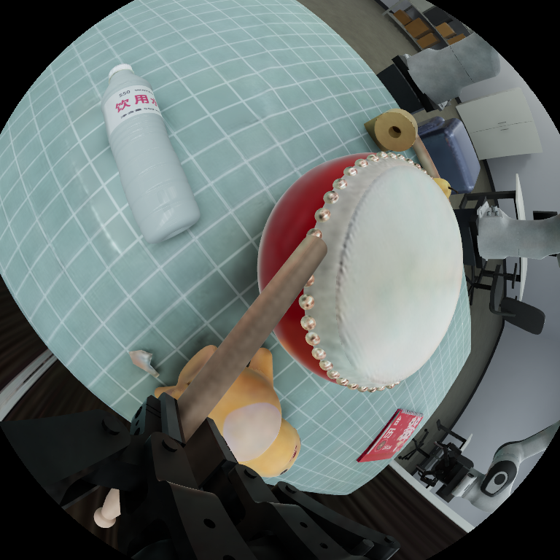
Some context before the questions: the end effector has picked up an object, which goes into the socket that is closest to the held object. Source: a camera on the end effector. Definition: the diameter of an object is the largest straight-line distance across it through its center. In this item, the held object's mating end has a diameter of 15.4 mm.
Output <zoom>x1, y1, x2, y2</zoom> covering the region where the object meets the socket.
<zoom>170, 120, 420, 370</zoom>
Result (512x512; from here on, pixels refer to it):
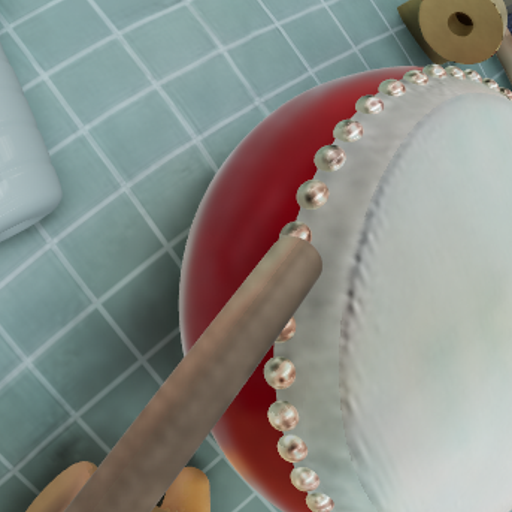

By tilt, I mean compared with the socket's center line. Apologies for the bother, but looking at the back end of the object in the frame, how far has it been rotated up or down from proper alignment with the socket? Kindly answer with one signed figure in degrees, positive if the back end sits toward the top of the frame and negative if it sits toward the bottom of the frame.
-3°

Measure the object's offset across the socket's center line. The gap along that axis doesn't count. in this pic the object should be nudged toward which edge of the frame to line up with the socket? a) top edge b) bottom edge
a

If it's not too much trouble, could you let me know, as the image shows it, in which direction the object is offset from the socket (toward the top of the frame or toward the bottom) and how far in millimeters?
Toward the bottom of the frame, 4.5 mm

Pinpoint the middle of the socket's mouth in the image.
x=460, y=24

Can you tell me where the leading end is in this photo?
x=304, y=250

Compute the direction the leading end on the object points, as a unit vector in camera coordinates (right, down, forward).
[0.57, -0.74, 0.36]

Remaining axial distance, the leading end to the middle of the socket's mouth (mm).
Hard to tell from this far: roughly 226 to 260 mm. A closer look would settle it.

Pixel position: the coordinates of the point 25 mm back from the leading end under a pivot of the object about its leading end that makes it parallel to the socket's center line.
x=257, y=315

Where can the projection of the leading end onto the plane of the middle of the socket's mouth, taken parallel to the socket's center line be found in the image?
x=459, y=30
